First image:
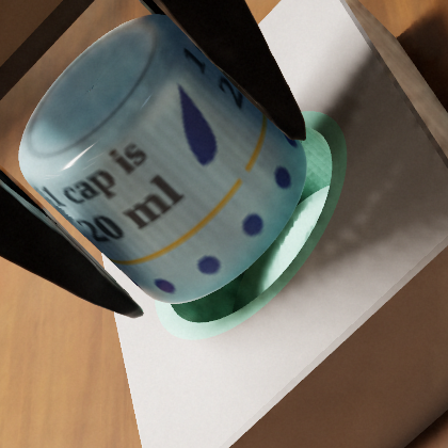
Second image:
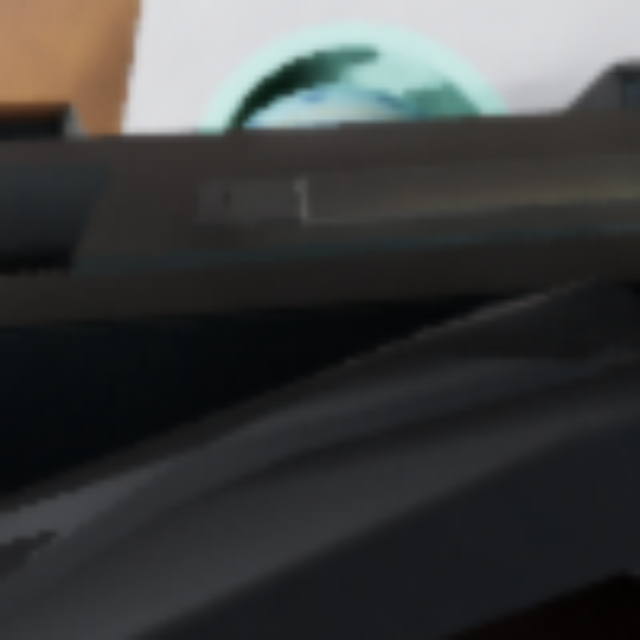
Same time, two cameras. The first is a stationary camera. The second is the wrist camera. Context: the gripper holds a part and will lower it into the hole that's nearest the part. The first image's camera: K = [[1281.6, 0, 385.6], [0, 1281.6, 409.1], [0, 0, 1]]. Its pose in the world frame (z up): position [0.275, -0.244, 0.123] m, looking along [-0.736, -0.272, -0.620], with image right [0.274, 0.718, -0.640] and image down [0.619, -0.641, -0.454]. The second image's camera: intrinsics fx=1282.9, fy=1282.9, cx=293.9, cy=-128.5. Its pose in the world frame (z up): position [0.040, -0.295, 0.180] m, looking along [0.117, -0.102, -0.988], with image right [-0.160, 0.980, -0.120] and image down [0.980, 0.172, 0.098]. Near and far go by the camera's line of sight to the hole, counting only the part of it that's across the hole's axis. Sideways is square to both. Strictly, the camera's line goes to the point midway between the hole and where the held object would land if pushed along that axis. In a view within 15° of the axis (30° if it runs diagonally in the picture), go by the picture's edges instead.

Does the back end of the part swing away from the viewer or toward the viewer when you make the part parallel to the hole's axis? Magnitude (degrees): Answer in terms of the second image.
Away, 1 degree
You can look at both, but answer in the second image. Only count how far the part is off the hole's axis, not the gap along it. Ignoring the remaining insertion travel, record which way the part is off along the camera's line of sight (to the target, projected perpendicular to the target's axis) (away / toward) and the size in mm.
Away, 2 mm
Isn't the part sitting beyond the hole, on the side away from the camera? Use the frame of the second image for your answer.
Yes
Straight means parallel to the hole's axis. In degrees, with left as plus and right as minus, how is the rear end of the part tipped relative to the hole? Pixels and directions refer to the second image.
-6°
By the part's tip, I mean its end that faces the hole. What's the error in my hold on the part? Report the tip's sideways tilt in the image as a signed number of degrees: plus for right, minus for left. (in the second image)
-6°
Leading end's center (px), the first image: [225, 220]
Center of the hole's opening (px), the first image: [246, 222]
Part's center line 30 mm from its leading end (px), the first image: [91, 89]
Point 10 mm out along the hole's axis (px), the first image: [200, 188]
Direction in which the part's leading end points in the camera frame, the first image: [0.57, 0.53, 0.63]
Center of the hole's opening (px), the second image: [357, 190]
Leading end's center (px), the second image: [344, 217]
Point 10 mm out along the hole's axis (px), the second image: [351, 219]
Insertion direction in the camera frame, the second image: [0.12, -0.10, 0.99]
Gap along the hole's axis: 4 mm
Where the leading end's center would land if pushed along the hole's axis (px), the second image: [346, 205]
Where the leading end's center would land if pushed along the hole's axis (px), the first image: [244, 234]
